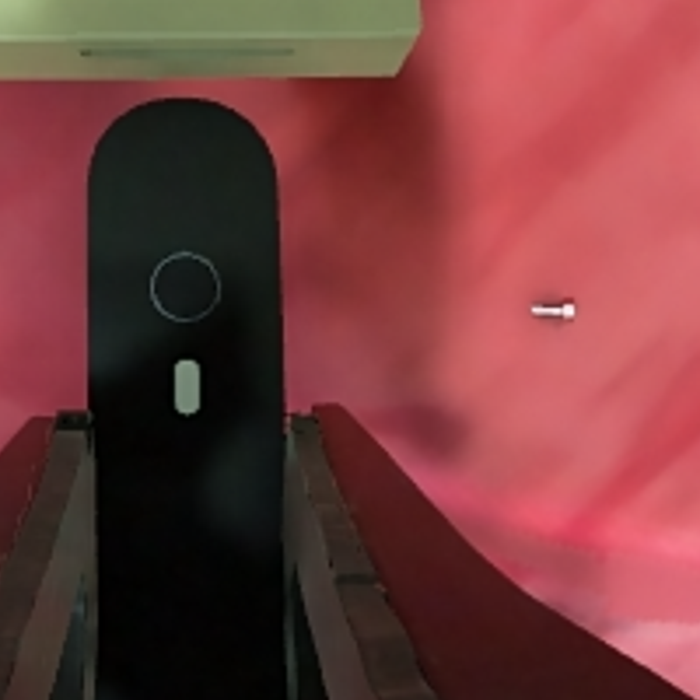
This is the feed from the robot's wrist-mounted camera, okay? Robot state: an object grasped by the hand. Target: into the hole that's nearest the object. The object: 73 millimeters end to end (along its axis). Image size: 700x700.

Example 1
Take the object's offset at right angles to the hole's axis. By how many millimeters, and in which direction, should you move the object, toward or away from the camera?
6.8 mm toward the camera
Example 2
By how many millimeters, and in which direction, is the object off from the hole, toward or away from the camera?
6.8 mm away from the camera
